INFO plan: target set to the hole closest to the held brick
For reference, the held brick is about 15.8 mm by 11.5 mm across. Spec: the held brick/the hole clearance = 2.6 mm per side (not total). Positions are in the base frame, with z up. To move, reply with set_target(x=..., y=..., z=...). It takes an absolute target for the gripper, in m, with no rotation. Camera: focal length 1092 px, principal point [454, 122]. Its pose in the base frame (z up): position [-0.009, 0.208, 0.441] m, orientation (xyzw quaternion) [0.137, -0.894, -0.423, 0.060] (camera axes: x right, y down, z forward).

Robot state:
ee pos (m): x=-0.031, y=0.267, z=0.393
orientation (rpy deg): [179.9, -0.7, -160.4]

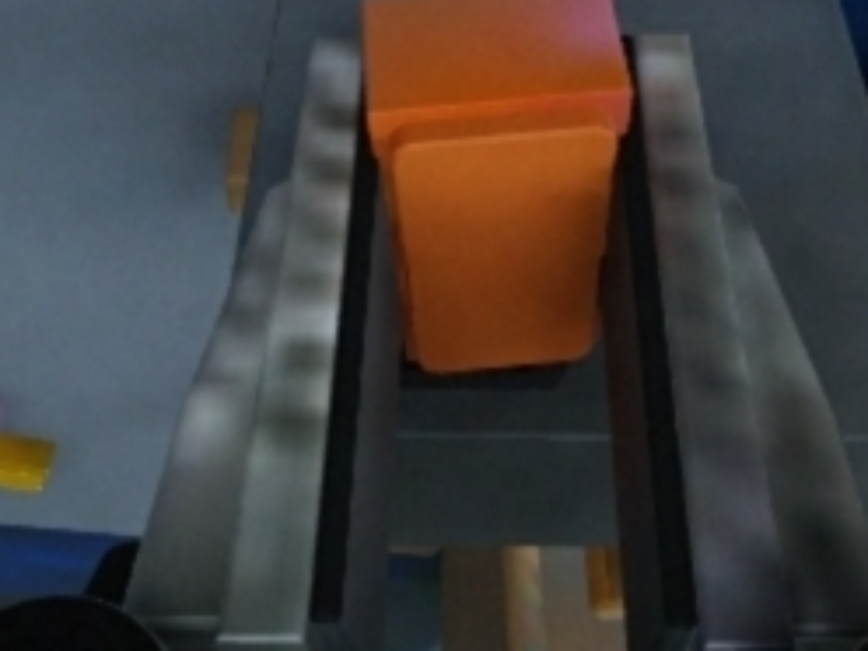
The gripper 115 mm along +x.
set_target(x=0.084, y=0.267, z=0.393)
